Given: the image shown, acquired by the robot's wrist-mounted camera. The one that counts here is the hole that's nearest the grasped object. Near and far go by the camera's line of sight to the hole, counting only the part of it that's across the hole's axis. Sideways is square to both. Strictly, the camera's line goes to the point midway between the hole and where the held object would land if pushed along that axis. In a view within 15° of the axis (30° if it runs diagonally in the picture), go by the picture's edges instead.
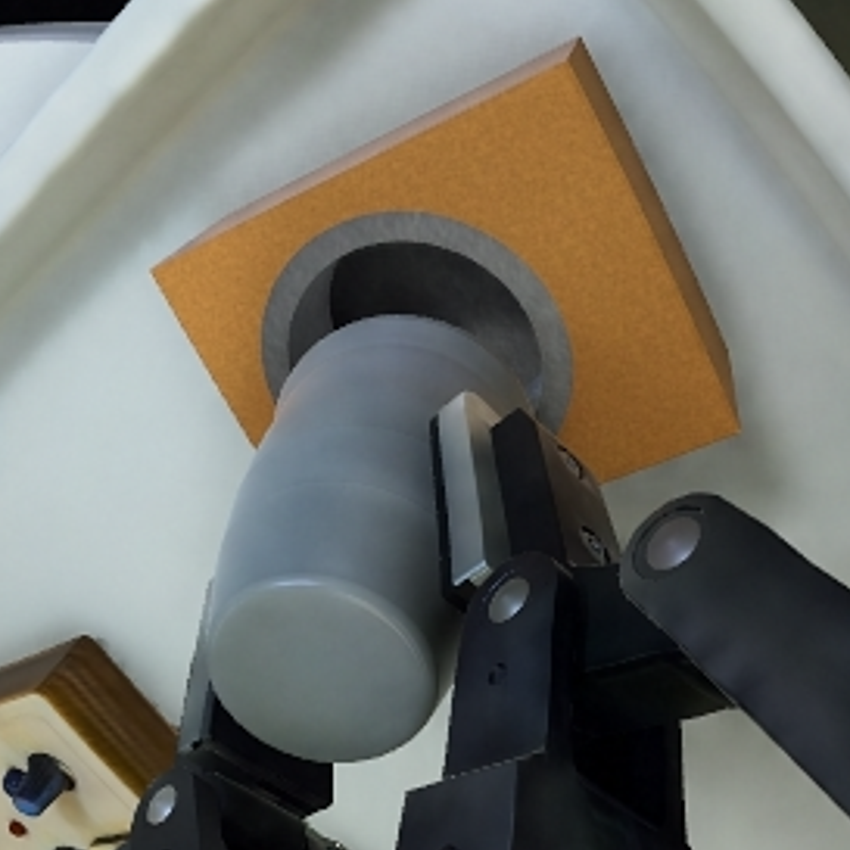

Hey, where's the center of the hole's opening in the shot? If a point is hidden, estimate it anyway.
[411, 366]
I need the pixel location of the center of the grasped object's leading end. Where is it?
[405, 439]
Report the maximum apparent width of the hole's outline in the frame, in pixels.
261
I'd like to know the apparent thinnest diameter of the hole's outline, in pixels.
229
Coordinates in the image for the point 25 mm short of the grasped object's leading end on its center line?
[382, 503]
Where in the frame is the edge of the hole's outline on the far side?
[362, 463]
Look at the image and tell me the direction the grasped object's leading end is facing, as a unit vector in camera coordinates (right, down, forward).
[0.20, -0.19, 0.96]
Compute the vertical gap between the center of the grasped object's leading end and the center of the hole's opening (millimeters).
8.1
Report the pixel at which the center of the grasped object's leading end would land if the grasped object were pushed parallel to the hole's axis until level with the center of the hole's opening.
[415, 418]
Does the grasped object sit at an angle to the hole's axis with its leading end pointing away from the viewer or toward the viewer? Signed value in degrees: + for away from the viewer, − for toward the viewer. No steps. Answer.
8
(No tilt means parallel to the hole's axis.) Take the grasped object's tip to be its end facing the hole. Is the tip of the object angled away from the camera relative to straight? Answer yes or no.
yes
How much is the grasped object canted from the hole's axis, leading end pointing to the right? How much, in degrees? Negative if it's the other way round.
-2
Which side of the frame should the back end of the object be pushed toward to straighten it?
Left
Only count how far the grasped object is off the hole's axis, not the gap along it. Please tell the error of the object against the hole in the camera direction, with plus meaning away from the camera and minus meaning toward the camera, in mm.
+9.3 mm
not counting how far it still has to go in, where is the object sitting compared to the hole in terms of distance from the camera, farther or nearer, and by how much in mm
farther, 9.3 mm
